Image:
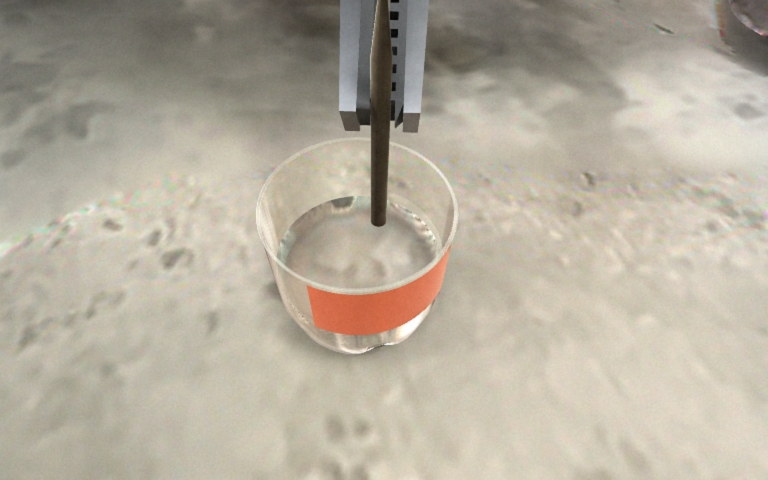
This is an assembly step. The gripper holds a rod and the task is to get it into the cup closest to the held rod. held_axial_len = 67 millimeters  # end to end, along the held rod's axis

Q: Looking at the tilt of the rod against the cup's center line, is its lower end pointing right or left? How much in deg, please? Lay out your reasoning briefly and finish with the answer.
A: Lower end at [378, 221]
50 mm back along its center line: [381, 61]
If it were straight, that would be at [382, 63]
The difference has a component of 1.7 px left
At about 5.04 px/mm, that's 1.7 / 5.04 = 0.3 mm
Its tail end leans asin(0.3 / 50) = 0° that way
Final answer: 0°

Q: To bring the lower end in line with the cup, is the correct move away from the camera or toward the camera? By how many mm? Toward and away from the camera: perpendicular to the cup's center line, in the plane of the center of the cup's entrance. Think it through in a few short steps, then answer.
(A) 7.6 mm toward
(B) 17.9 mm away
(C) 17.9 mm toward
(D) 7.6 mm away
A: Lower end at [378, 221], cup at [357, 204]
Gap along the axis ≈ 1.5 mm
Pushed straight in, it lands at [378, 224]
Its miss has a component of 20.2 px toward the camera
Scale that way ≈ 2.67 px/mm
Offset = 20.2 / 2.67 = 7.6 mm
Final answer: D

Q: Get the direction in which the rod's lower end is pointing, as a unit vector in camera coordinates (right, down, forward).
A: [-0.02, 0.60, 0.80]
